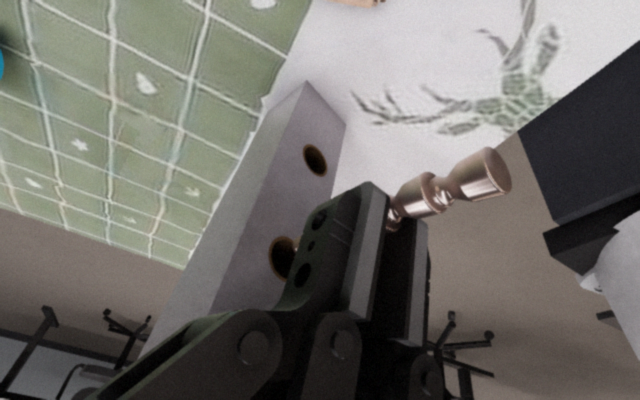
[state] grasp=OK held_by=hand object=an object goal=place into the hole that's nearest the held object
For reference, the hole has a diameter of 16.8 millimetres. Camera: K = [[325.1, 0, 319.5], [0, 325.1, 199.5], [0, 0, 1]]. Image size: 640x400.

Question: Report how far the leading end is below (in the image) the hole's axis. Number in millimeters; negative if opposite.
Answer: -2.6
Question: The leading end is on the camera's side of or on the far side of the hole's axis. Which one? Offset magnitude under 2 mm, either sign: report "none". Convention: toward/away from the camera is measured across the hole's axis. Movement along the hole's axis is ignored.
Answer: none
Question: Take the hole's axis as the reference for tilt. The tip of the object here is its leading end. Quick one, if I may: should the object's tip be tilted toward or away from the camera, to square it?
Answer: Toward
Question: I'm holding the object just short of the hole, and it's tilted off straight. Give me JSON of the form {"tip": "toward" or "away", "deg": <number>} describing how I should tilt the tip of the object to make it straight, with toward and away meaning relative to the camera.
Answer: {"tip": "toward", "deg": 11.8}
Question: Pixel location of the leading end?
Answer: (300, 247)
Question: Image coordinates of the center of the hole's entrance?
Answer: (286, 259)
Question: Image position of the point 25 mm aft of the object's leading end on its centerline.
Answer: (340, 231)
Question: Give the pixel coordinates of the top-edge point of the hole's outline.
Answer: (280, 240)
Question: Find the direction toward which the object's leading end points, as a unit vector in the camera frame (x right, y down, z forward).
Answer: [-0.60, 0.33, 0.73]
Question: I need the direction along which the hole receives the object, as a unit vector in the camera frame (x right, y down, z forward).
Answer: [-0.73, 0.36, 0.58]
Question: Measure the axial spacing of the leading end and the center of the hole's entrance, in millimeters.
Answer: 9.5 mm
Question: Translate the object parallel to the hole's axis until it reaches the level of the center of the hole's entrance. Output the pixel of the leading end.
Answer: (284, 253)
